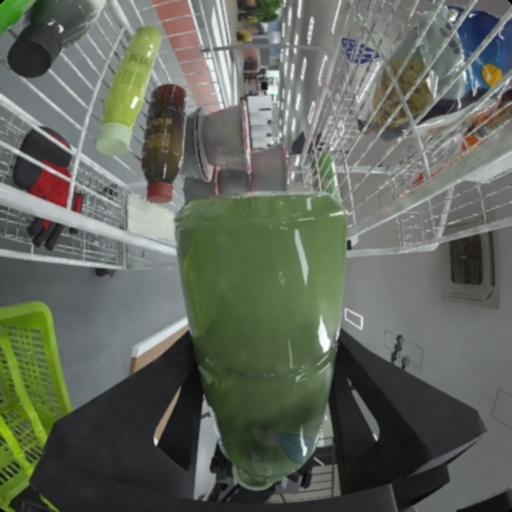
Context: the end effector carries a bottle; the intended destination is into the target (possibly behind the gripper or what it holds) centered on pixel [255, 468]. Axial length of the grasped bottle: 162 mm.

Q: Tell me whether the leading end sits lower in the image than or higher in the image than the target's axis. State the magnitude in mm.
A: 0.1 mm lower
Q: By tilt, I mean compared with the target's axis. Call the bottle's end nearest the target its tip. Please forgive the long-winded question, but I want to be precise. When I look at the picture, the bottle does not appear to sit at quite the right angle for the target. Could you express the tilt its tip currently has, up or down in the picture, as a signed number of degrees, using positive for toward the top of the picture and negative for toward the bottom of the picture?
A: -14°
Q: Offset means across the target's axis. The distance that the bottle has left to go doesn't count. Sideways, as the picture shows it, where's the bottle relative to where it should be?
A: Too far right
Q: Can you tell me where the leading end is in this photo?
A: (269, 466)
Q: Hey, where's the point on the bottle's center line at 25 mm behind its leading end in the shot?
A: (269, 450)
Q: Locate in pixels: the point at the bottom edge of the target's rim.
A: (255, 487)
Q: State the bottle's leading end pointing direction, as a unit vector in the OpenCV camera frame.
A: [0.05, 0.96, 0.28]
